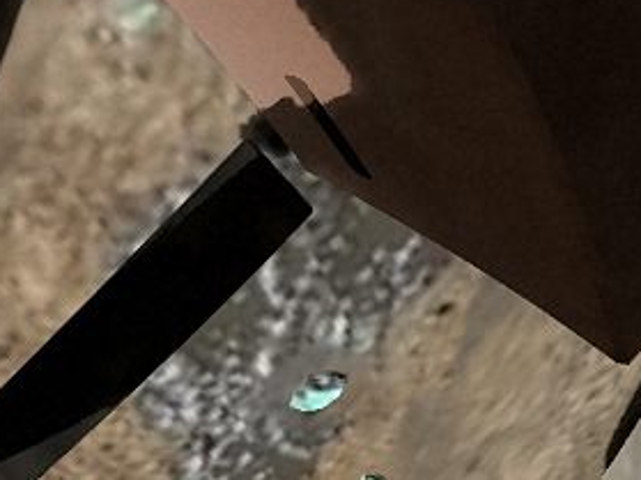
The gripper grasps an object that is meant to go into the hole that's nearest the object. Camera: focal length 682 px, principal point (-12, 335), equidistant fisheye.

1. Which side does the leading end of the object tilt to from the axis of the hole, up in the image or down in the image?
Up
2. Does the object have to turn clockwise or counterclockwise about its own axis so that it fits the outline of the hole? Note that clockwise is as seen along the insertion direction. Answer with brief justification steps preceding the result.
Across its leading end, its midline runs from (246, 137) to (314, 210)
Matched to the hole, that would run from (250, 137) to (310, 208)
So it's rolled about 13° counterclockwise
So: Clockwise
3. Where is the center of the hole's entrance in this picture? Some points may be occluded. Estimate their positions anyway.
(329, 127)
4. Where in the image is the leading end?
(281, 173)
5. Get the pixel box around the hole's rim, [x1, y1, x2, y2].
[281, 73, 374, 182]
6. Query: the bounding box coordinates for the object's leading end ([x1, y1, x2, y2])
[245, 137, 315, 210]
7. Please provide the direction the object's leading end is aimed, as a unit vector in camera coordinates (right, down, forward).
[0.66, -0.69, -0.29]
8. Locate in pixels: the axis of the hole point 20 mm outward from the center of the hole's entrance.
(196, 250)
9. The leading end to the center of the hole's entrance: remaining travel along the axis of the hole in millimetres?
7.6 mm
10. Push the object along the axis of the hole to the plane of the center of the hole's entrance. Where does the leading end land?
(330, 128)
